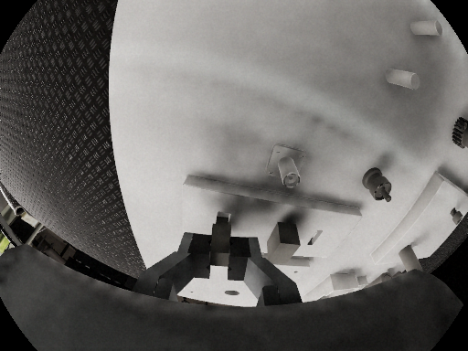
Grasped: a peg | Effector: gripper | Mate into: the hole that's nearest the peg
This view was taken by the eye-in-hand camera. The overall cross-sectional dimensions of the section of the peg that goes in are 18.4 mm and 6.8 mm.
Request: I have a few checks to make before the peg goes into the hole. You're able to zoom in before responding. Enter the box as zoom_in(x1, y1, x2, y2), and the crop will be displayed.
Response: zoom_in(160, 180, 260, 280)
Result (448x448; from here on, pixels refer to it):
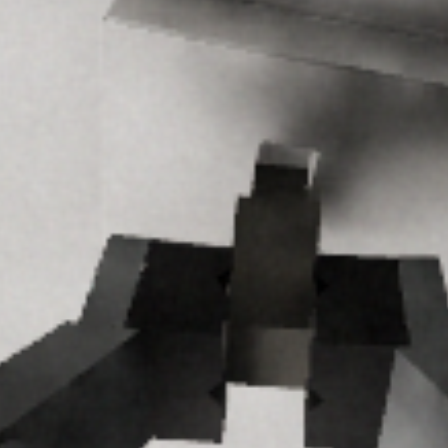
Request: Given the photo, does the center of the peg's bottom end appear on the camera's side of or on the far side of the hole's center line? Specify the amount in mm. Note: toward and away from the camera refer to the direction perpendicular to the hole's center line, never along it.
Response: Far side, 1.7 mm
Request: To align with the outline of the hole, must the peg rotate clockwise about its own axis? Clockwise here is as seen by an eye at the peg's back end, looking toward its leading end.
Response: Yes
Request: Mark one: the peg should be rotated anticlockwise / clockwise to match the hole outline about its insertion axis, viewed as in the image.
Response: clockwise
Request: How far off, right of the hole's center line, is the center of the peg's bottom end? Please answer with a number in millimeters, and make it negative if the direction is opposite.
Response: +0.5
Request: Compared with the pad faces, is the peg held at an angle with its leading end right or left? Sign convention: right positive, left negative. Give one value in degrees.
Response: +0.3
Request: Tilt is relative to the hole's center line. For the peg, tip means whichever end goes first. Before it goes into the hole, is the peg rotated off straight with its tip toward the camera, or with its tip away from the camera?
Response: It's rotated with its tip away from the camera.
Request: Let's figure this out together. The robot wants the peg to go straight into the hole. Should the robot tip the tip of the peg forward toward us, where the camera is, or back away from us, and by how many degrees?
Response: Forward toward us, 14.4 degrees.
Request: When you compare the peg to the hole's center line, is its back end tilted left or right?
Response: Right
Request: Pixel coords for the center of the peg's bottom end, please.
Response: (277, 222)
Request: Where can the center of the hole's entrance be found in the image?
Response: (278, 195)
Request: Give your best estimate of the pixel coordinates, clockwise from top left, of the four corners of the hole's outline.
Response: (260, 140), (319, 152), (294, 243), (243, 233)
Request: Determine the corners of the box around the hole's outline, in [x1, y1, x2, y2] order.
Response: [243, 140, 319, 243]
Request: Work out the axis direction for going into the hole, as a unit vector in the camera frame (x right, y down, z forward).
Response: [0.08, -0.54, 0.84]
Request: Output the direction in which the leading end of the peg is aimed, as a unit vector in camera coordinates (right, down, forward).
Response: [-0.01, -0.33, 0.94]
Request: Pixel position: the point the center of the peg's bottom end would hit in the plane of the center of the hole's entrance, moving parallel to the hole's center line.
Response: (281, 204)
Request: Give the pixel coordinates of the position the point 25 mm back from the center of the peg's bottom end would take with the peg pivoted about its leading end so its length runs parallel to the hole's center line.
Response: (251, 384)
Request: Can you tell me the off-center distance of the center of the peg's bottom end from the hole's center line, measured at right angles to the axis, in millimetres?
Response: 1.7 mm
